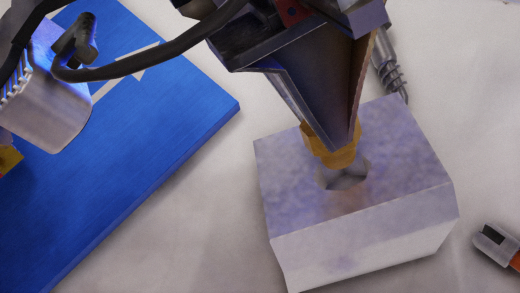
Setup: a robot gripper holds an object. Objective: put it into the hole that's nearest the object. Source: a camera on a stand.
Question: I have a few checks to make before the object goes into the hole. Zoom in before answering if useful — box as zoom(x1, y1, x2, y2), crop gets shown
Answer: zoom(260, 90, 390, 220)
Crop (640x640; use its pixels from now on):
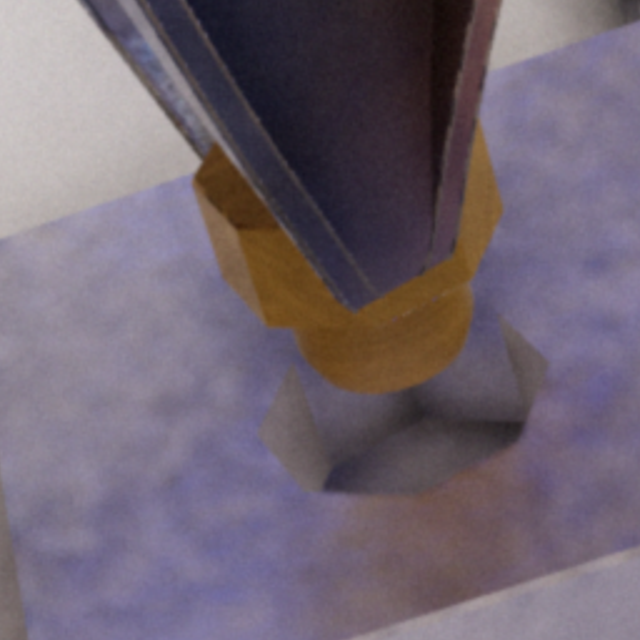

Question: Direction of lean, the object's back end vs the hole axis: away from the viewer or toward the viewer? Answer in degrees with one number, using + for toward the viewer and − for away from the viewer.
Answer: -0.6

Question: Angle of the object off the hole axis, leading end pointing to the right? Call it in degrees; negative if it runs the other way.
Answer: -1.1

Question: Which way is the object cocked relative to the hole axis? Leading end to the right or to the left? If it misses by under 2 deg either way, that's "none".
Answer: none

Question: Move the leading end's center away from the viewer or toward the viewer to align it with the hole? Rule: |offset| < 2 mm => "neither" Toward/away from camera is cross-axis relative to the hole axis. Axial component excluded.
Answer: toward

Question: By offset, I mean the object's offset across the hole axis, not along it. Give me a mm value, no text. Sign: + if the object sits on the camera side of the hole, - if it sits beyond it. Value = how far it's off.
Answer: -7
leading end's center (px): (392, 345)
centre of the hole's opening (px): (401, 398)
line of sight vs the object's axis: 53.7 deg
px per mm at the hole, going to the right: 11.6
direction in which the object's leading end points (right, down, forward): [0.30, 0.79, 0.54]
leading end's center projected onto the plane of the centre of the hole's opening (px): (393, 349)
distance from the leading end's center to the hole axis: 7 mm
